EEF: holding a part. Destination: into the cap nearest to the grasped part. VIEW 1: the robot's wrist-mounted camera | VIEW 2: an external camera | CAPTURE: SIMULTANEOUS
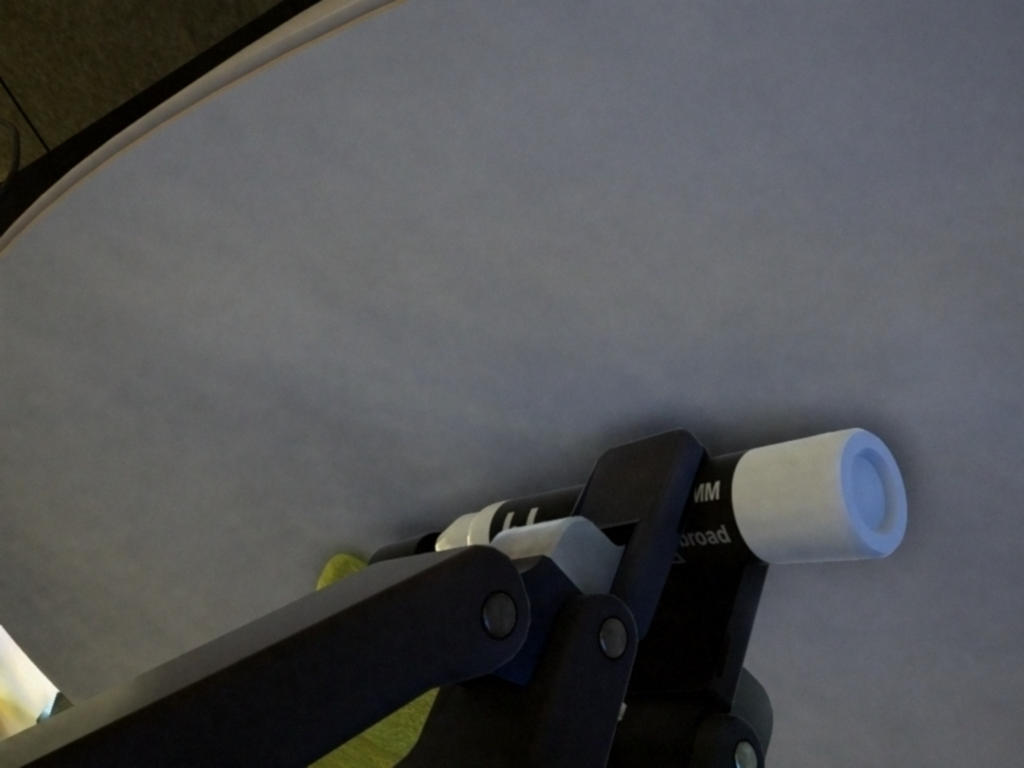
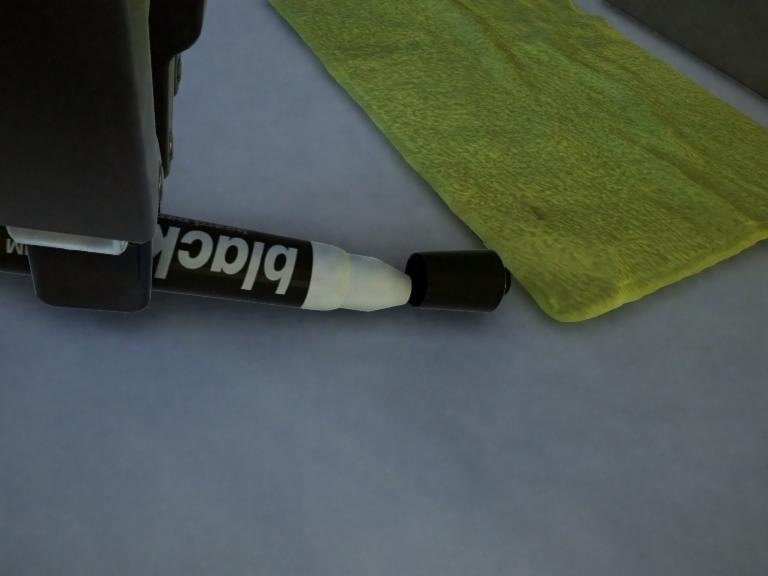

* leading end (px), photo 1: [449, 547]
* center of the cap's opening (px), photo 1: [439, 561]
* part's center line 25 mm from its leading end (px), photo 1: [510, 539]
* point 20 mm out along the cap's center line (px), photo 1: [485, 544]
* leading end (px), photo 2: [405, 289]
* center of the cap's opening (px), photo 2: [416, 279]
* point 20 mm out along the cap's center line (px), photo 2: [345, 278]
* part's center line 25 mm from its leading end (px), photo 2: [316, 276]
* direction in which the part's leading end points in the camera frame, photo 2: [0.92, 0.14, 0.37]
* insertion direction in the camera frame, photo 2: [0.93, 0.01, 0.37]
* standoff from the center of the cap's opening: 2.3 mm
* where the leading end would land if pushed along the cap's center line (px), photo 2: [412, 289]
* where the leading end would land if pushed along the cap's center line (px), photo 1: [444, 549]
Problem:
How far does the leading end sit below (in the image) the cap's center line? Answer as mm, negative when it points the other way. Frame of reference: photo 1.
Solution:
-2.4
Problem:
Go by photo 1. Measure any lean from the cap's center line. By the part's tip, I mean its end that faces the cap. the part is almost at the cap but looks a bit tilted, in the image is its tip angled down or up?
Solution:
its tip is angled up.
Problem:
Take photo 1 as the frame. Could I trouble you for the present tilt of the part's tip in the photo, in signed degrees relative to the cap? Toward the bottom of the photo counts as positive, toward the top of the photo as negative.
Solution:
-8°
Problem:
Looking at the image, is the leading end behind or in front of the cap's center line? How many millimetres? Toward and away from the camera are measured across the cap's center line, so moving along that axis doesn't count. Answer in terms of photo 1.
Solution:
2.5 mm behind
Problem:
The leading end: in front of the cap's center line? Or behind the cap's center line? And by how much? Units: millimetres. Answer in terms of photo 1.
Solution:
2.5 mm behind
